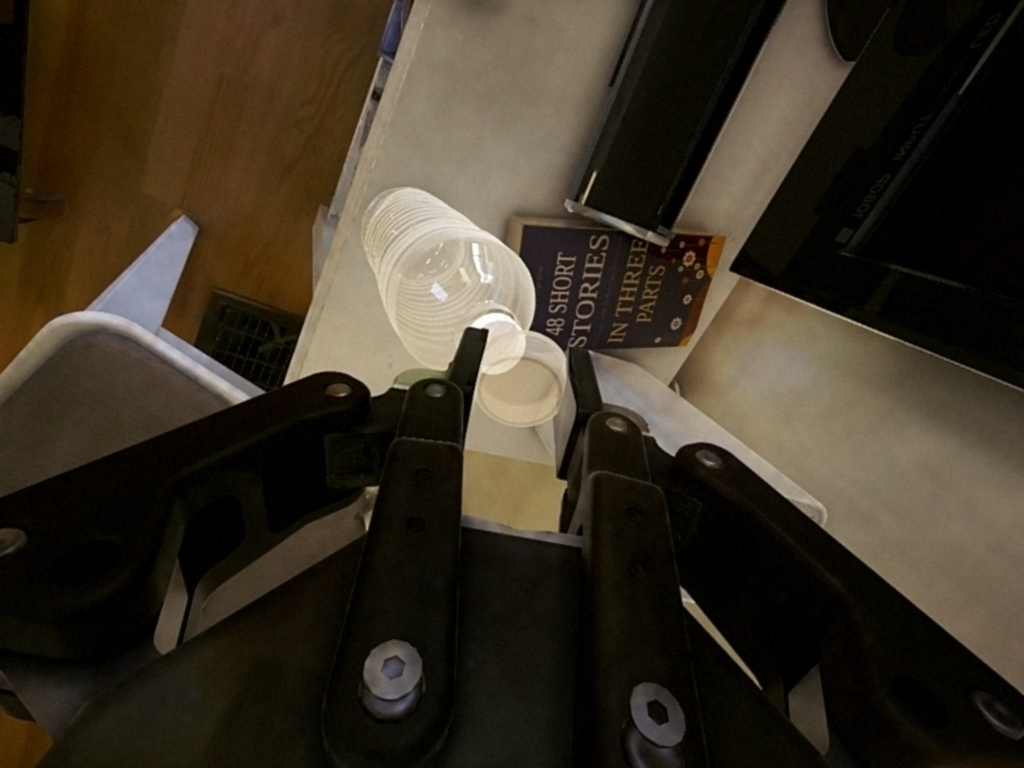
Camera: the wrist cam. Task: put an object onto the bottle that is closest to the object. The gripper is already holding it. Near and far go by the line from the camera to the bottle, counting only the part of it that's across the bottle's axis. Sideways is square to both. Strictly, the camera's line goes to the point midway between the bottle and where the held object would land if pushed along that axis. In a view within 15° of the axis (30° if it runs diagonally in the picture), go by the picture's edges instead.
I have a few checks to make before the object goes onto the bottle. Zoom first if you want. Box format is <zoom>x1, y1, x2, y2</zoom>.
<zoom>420, 240, 650, 470</zoom>
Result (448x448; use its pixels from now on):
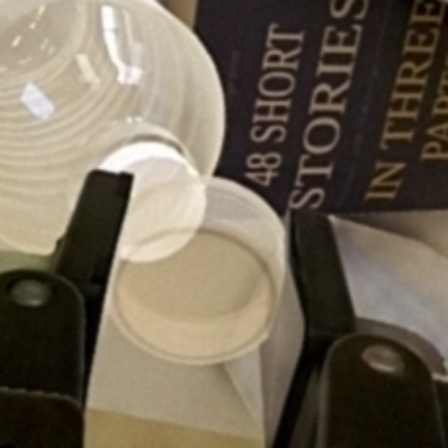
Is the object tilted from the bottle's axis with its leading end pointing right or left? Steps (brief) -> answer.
Leading end at (198, 254)
10 mm back along its center line: (194, 292)
If it were straight, that would be at (223, 286)
The difference has a component of 26.3 px left
At about 6.86 px/mm, that's 26.3 / 6.86 = 3.8 mm
Its back end leans asin(3.8 / 10) = 22° that way, so its leading end points right
Final answer: Right
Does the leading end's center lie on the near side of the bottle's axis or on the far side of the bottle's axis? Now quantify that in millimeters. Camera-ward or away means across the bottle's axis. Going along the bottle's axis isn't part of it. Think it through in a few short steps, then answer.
Leading end at (198, 254), bottle at (151, 210)
Gap along the axis ≈ 28.2 mm
Pushed straight on, it lands at (139, 181)
Its miss has a component of 30.6 px to the near side
Scale that way ≈ 4.68 px/mm
Offset = 30.6 / 4.68 = 6.5 mm
Final answer: Near side, 6.5 mm
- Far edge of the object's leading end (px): (240, 317)
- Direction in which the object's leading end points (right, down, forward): [0.07, -0.58, 0.81]
